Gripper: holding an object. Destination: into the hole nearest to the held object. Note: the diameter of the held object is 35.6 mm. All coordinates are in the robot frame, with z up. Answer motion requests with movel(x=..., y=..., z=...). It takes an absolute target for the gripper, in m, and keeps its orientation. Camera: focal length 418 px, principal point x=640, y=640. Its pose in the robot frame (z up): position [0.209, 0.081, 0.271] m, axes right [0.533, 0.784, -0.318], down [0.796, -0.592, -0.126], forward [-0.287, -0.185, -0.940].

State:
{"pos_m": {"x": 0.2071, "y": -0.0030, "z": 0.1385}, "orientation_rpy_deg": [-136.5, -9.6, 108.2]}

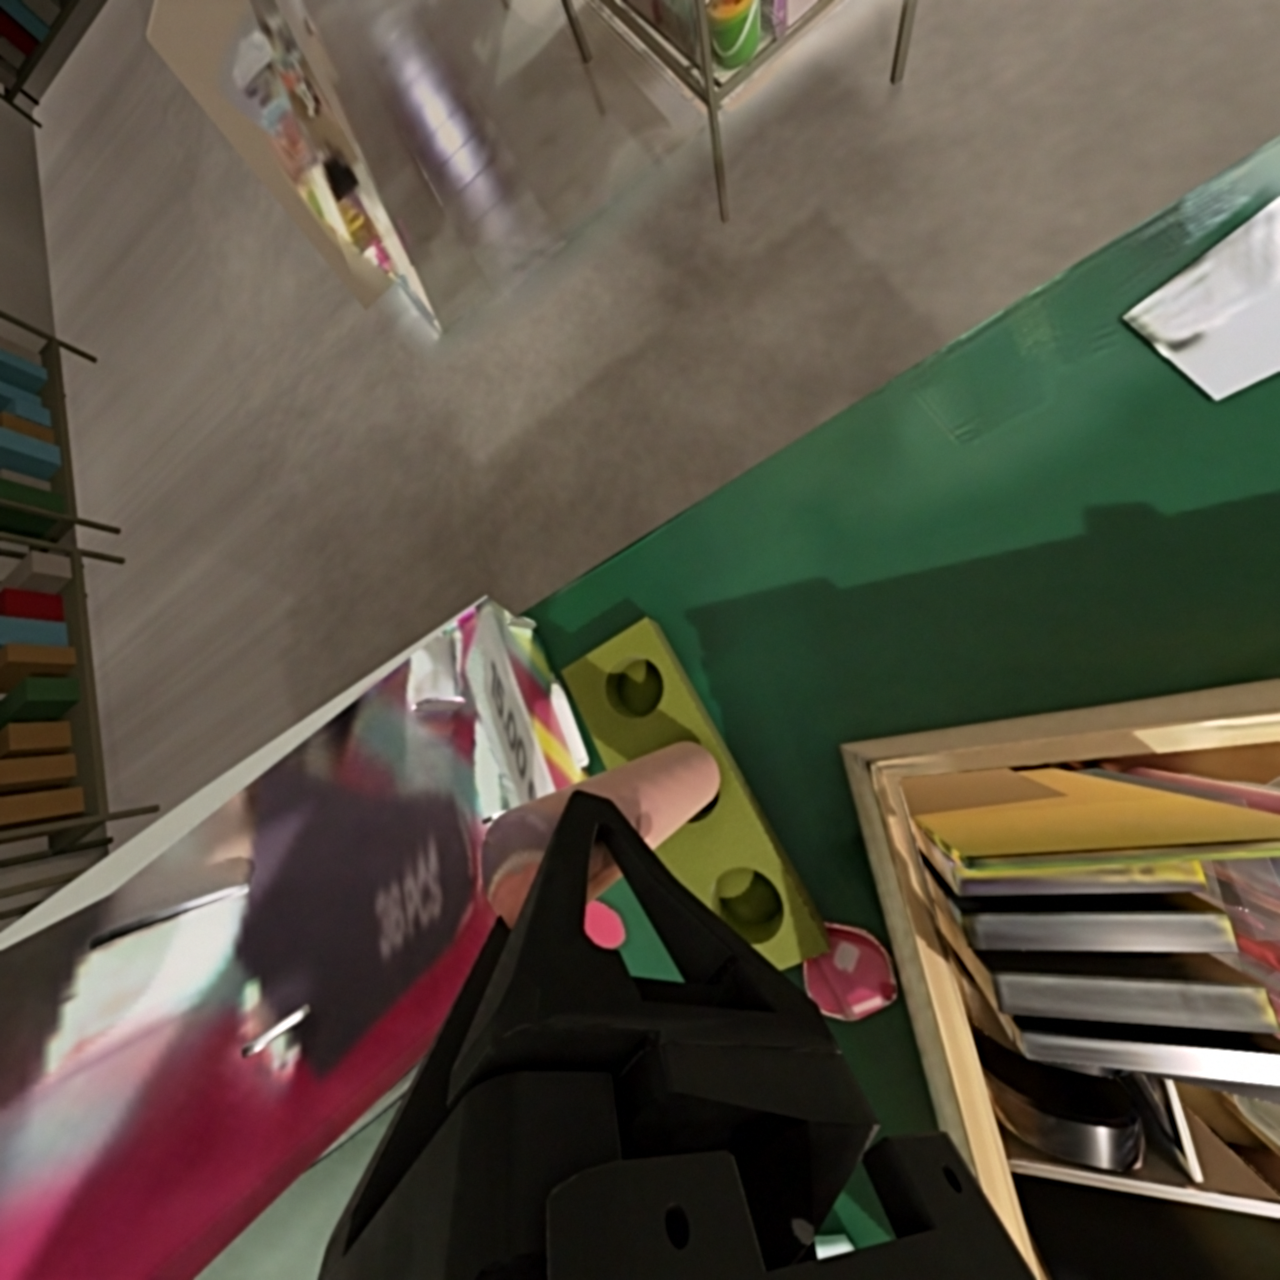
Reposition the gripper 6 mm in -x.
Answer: movel(x=0.2011, y=-0.0030, z=0.1385)
